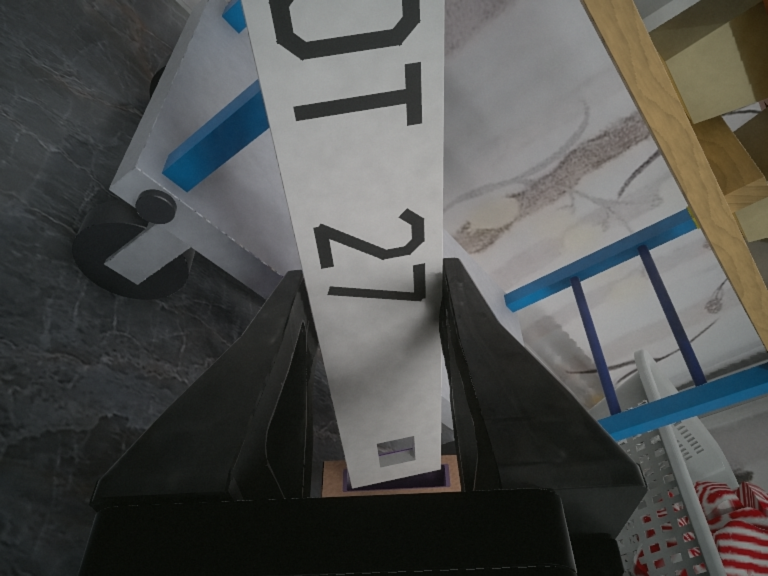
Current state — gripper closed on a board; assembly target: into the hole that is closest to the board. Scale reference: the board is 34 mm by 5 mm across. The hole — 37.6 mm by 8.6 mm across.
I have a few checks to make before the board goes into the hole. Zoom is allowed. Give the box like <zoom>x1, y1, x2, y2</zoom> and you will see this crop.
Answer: <zoom>220, 260, 490, 530</zoom>
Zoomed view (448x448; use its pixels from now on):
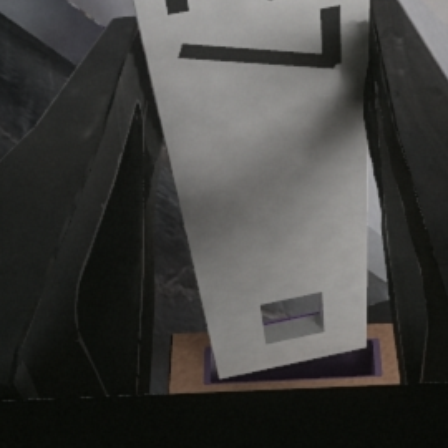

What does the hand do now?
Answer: Twist the board 10° clockwise, as seen from its rear end. Then push it straight in.

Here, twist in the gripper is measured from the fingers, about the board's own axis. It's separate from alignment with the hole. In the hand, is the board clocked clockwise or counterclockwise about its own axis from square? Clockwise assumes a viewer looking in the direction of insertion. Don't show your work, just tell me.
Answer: Counterclockwise

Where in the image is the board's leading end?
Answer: (290,353)

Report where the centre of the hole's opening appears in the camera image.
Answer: (292,361)

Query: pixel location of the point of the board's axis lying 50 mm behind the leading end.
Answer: (277,230)

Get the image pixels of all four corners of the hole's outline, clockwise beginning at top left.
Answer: (211,347), (372,339), (375,375), (210,383)

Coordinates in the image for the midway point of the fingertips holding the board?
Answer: (257,41)

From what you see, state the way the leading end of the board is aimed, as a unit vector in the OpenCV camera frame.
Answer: [0.06, 0.69, 0.72]

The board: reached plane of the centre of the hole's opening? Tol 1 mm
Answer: No

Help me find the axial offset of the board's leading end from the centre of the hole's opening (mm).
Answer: 4.4 mm

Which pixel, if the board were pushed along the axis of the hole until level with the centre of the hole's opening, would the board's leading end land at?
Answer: (292,362)
